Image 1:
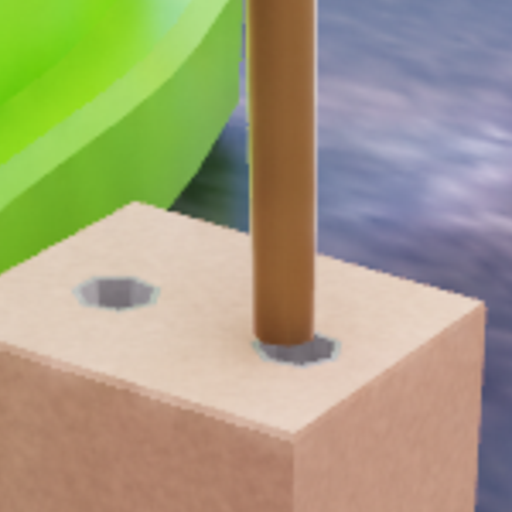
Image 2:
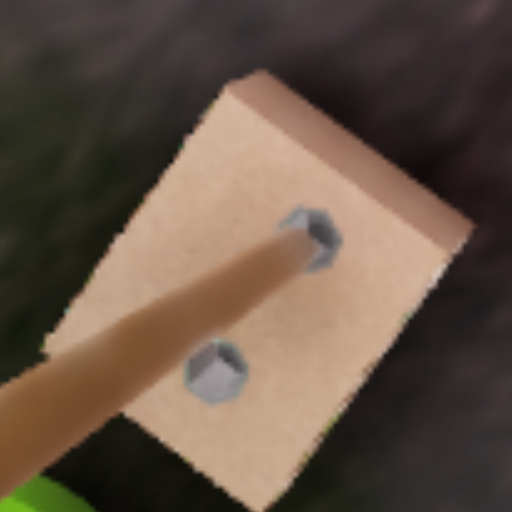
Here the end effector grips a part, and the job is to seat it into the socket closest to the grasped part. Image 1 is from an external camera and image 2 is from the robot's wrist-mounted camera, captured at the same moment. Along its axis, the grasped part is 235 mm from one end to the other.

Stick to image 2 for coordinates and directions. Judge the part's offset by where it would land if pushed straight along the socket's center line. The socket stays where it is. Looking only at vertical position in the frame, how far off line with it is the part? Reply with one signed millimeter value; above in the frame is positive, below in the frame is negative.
-1 mm
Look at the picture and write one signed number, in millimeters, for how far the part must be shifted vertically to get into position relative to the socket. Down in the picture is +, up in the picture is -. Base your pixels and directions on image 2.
-1 mm
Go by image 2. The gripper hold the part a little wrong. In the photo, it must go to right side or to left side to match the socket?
Right side
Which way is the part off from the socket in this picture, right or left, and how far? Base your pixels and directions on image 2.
Left, 1 mm
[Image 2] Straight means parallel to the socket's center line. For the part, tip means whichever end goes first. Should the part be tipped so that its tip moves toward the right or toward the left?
Its tip should move toward the left.
